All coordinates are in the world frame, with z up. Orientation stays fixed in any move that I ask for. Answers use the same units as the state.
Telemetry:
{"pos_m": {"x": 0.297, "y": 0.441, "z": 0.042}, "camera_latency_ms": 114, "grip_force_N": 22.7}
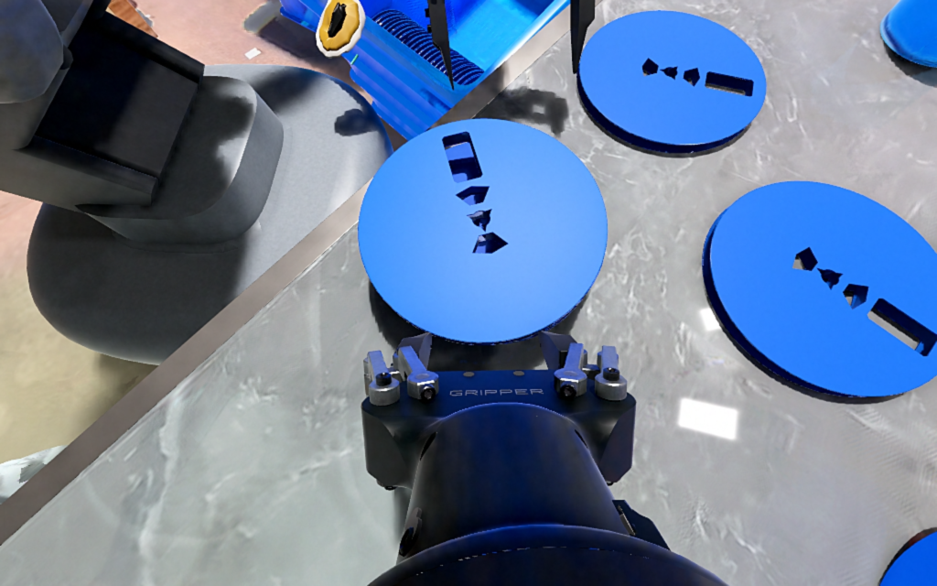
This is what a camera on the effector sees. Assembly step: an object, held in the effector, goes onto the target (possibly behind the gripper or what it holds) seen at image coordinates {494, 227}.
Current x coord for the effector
0.297 m
